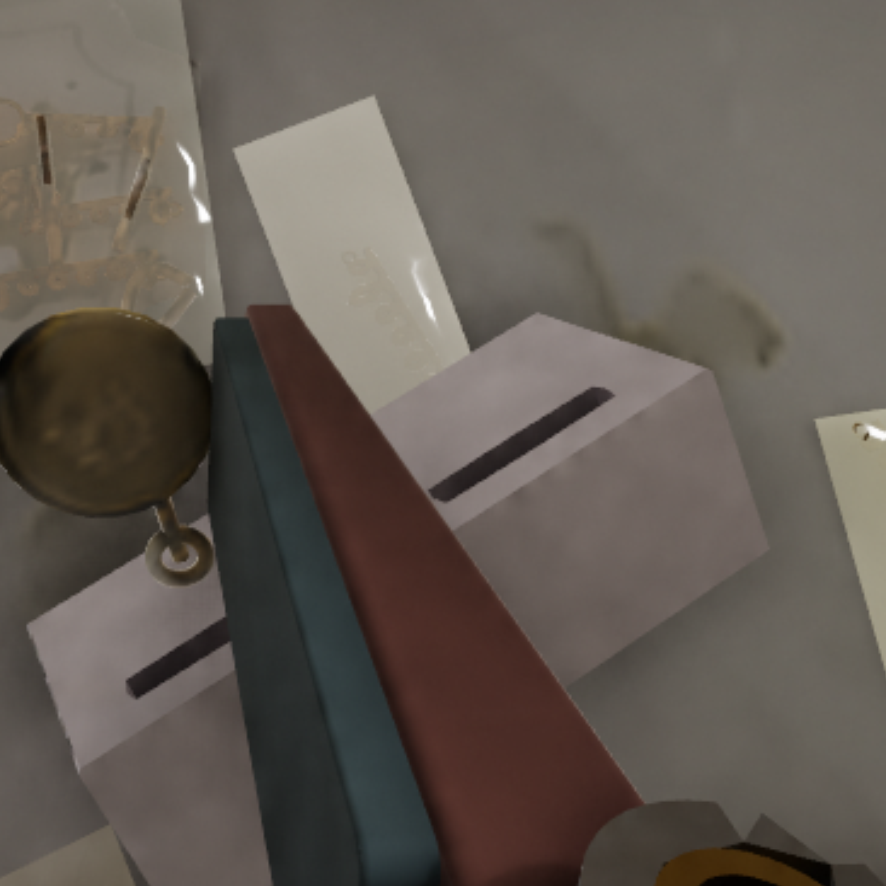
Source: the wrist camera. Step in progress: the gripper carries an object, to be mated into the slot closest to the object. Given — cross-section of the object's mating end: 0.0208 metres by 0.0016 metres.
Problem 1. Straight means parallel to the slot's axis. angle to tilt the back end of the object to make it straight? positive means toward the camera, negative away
-4°

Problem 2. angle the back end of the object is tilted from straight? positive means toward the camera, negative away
+4°

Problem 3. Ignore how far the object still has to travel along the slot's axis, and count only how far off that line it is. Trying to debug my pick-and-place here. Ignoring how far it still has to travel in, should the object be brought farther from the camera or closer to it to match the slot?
Farther

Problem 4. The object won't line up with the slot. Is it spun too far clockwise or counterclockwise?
It's spun 17° too far clockwise.

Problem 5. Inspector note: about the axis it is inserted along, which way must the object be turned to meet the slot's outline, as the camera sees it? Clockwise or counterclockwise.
counterclockwise
